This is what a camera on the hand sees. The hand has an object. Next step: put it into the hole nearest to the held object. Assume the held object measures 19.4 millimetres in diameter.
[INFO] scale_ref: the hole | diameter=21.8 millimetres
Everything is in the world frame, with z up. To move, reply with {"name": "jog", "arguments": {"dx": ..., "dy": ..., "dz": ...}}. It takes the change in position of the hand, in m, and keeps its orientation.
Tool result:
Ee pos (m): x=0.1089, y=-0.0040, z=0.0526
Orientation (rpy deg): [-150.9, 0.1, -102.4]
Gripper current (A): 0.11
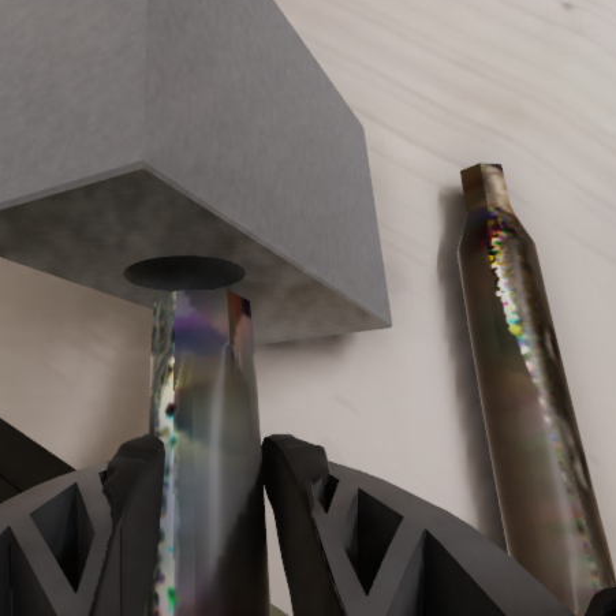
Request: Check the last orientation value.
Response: [-150.9, 0.1, -102.4]
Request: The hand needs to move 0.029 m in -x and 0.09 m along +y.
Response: {"name": "jog", "arguments": {"dx": -0.0290, "dy": 0.0900, "dz": 0.0000}}
